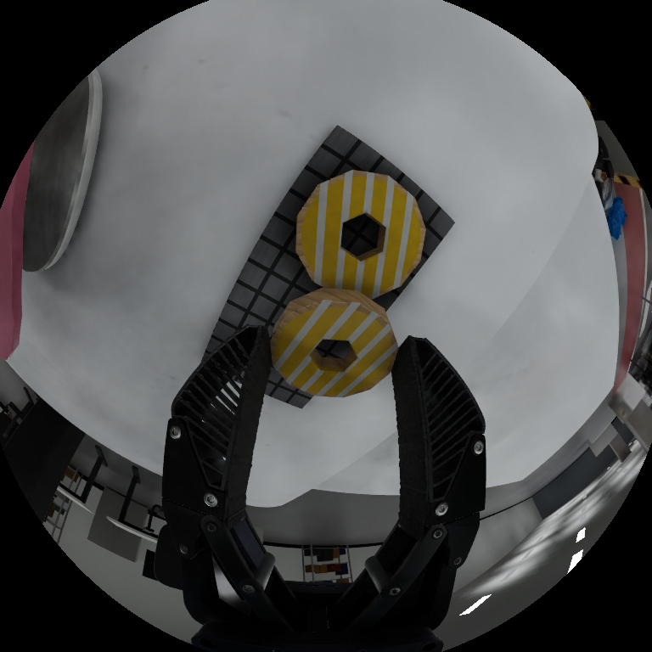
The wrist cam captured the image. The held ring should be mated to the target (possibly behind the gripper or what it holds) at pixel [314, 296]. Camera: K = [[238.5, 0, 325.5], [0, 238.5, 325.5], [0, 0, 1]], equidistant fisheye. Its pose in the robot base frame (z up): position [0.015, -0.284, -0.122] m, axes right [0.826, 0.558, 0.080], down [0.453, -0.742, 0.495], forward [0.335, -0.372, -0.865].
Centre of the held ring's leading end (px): [333, 341]
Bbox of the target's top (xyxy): [199, 123, 456, 409]
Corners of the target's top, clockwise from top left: [337, 123], [456, 222], [302, 409], [199, 364]
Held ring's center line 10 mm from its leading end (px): [333, 356]
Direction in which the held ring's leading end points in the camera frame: [0.03, -0.57, 0.82]
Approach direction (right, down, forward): [-0.08, -0.49, 0.87]
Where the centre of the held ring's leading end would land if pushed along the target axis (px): [330, 326]
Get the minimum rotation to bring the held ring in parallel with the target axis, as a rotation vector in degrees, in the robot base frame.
[-8, 2, 0]
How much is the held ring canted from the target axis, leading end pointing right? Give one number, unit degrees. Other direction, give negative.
7
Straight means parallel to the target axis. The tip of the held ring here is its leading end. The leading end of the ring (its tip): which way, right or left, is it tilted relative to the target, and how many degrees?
Right, 7°
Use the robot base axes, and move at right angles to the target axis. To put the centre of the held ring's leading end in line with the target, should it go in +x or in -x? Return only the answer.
-x
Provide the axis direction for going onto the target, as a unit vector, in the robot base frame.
[0.00, 0.00, -1.00]
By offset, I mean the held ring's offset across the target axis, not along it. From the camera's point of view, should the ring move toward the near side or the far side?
Toward the near side.
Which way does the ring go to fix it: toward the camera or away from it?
Toward the camera, 17.5 mm.
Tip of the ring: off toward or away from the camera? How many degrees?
Toward, 4°
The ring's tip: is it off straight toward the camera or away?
Toward, by 4°.
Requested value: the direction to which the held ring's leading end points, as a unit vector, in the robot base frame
[0.04, 0.13, -0.99]
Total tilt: 8 deg
